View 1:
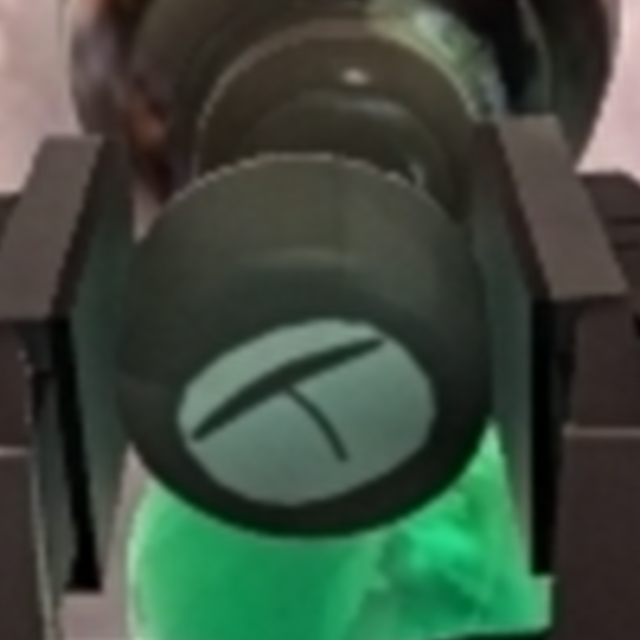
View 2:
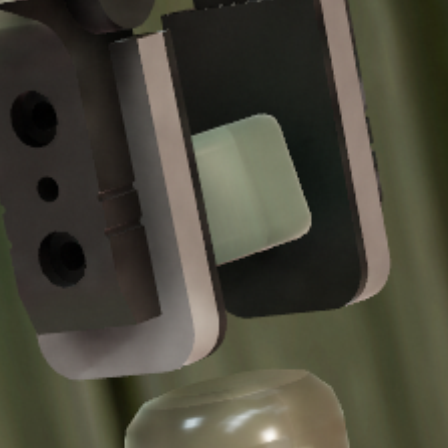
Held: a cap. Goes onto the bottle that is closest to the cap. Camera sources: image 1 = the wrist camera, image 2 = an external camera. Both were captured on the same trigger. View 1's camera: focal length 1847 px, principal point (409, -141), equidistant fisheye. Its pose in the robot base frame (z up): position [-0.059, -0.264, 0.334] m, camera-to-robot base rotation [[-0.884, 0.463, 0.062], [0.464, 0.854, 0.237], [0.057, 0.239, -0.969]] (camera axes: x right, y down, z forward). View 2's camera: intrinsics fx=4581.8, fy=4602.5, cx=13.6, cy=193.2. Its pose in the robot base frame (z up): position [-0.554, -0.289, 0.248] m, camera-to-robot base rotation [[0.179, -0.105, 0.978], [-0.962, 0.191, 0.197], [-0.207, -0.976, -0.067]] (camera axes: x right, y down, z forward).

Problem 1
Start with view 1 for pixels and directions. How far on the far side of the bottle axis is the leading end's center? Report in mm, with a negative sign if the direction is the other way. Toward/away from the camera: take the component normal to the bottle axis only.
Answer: 3
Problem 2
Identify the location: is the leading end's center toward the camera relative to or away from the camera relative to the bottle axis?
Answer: away
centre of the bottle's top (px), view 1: (338, 199)
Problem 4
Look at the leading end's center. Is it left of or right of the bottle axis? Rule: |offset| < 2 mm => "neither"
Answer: left
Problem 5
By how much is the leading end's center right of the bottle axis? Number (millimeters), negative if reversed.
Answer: -3
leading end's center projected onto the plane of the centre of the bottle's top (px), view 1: (304, 230)
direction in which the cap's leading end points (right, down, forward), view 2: [0.33, 0.94, -0.02]
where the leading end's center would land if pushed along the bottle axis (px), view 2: (218, 379)
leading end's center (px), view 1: (305, 296)
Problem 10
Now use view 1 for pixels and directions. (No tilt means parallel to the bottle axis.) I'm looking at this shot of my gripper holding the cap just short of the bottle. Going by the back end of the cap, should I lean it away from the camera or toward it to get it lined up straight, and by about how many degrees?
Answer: Toward the camera, 9°
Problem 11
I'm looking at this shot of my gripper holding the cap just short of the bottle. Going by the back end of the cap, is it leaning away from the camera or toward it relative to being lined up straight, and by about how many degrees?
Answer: Away from the camera, 9°
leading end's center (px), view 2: (196, 273)
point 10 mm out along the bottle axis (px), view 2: (205, 299)
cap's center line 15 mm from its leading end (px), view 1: (309, 412)
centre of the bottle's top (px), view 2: (223, 383)
